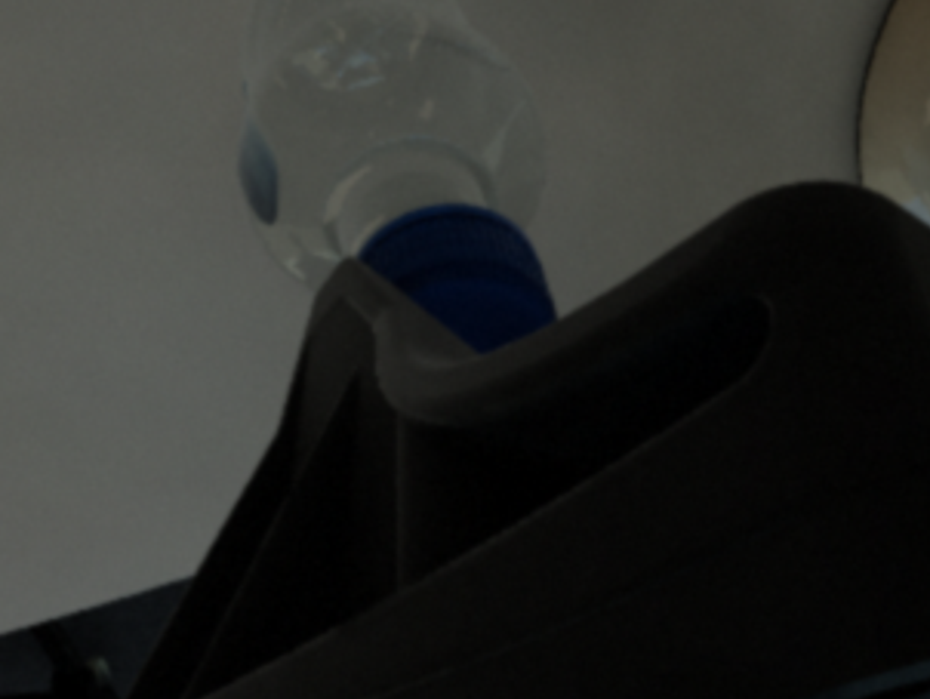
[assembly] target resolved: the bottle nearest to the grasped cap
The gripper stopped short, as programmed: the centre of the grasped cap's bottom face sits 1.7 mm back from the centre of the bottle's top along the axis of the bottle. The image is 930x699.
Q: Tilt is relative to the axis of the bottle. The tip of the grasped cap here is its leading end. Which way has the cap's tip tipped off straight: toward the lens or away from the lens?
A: Toward the lens, by 4°.
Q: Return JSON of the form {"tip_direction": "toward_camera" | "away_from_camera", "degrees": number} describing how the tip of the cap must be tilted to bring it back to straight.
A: {"tip_direction": "away_from_camera", "degrees": 4}
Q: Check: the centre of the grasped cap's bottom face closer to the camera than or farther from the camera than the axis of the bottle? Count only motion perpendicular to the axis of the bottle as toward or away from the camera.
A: Farther
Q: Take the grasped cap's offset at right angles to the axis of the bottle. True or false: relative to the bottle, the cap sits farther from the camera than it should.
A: True
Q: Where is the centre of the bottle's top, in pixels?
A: (427, 268)
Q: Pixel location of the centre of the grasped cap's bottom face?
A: (444, 284)
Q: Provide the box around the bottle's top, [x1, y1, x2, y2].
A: [348, 196, 504, 334]
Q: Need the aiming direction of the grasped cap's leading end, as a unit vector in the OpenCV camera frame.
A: [-0.11, -0.64, 0.76]
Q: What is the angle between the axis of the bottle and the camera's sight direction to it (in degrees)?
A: 33
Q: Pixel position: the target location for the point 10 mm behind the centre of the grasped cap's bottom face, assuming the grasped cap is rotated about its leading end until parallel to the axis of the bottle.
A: (456, 318)
